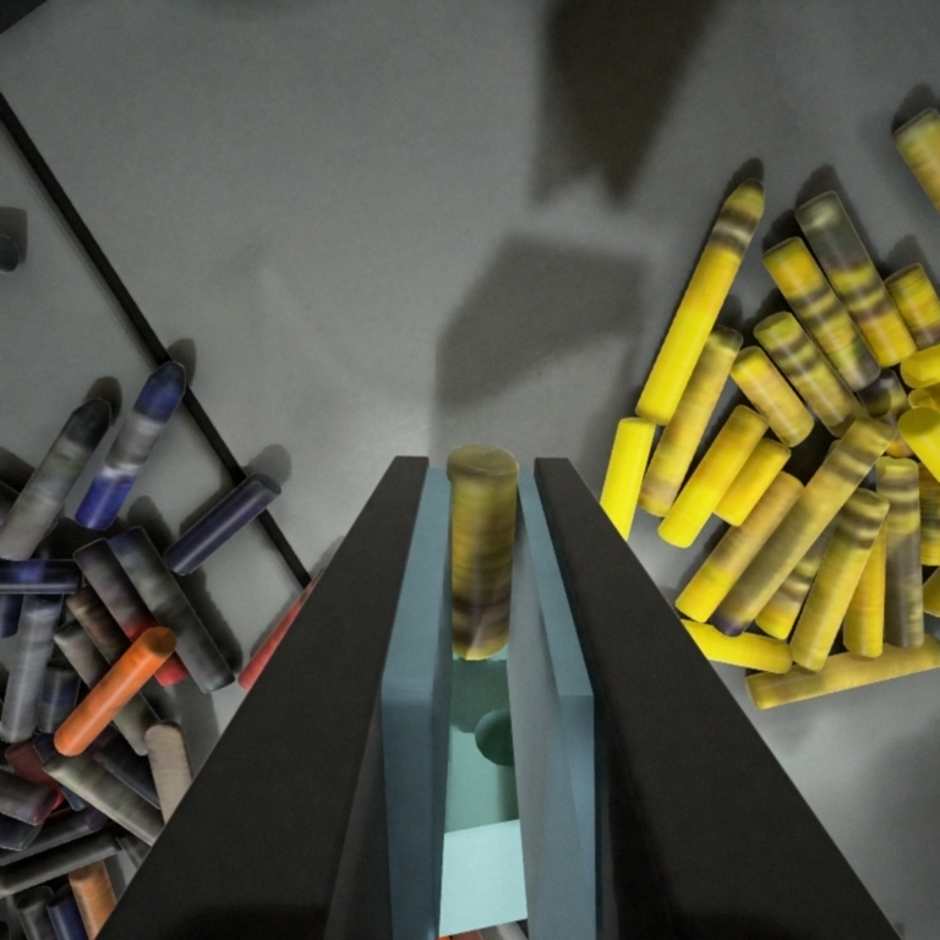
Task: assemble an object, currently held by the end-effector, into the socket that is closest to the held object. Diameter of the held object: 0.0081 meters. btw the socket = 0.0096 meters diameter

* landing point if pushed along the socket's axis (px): (475, 737)
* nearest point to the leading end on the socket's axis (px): (513, 643)
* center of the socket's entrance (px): (507, 736)
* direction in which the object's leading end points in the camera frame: [-0.02, 0.91, 0.42]
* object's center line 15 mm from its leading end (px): (481, 548)
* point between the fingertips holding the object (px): (479, 571)
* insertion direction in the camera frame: [-0.01, 0.87, 0.50]
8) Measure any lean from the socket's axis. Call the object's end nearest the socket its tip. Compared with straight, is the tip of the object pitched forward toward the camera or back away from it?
The tip is pitched forward toward the camera.
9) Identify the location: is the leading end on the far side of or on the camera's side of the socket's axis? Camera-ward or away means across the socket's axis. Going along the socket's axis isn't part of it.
camera's side
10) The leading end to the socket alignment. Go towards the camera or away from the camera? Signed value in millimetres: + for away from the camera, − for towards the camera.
0.7
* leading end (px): (478, 645)
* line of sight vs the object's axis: 48°
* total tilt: 5°
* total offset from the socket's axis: 4.7 mm
